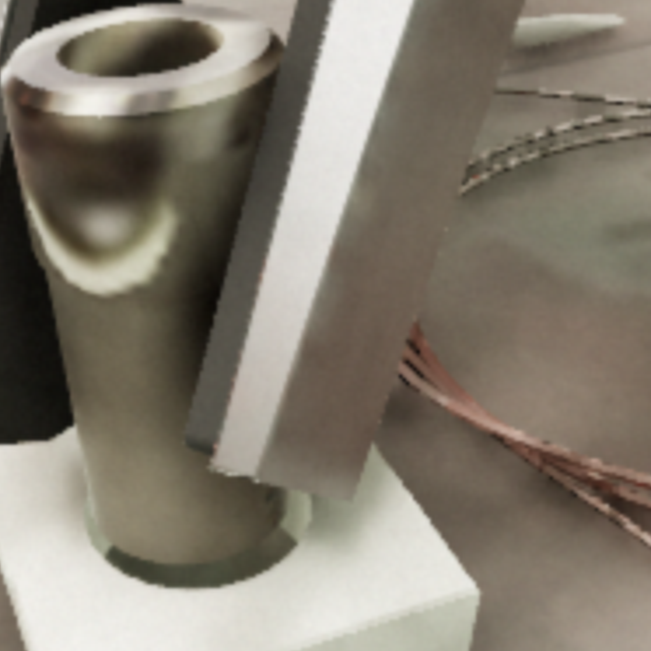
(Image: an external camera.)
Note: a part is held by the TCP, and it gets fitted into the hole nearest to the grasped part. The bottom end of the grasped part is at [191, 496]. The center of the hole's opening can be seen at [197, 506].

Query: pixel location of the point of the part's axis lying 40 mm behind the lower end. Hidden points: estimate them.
[141, 100]

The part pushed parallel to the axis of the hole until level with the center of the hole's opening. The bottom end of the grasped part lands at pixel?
[192, 505]

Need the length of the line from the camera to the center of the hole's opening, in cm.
11.4 cm

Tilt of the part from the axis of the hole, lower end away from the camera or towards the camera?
towards

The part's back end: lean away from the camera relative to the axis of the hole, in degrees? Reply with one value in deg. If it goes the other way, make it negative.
+4

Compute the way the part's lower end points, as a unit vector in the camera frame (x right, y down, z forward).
[0.08, 0.73, 0.68]

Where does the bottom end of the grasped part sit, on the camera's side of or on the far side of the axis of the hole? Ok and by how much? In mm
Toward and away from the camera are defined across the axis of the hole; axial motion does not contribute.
0 mm

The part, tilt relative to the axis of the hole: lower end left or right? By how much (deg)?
right, 2 degrees

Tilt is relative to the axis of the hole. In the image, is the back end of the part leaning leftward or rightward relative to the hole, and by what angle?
Leftward, 2°

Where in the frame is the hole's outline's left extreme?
[83, 515]

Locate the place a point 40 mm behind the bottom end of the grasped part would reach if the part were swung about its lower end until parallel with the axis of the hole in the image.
[160, 113]

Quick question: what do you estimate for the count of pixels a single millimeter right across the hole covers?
9.7

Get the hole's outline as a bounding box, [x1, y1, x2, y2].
[84, 433, 311, 590]
